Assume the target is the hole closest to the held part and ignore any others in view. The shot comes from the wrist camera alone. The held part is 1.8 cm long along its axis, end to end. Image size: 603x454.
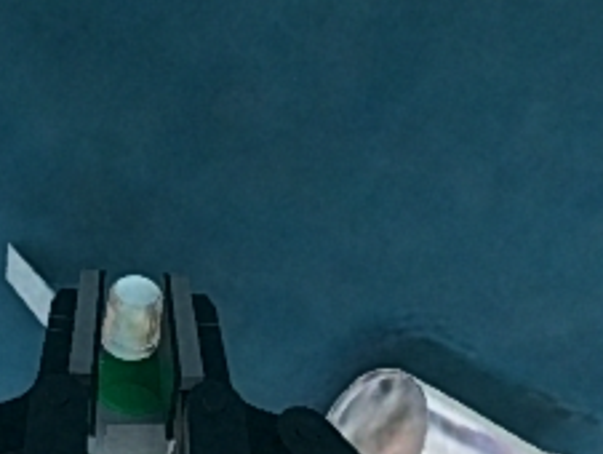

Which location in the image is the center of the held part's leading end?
(129, 338)
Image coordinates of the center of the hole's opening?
(133, 380)
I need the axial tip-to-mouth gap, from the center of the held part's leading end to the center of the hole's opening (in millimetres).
6.6 mm
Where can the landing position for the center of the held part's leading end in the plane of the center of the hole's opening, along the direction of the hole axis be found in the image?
(126, 356)
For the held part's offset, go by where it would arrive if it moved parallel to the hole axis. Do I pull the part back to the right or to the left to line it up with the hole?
right
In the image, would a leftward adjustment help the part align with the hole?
No
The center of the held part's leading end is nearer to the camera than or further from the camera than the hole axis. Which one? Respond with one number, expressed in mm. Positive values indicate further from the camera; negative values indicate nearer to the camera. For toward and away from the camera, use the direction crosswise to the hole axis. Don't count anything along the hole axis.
8.9
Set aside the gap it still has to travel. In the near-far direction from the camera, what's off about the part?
It's too far from the camera.
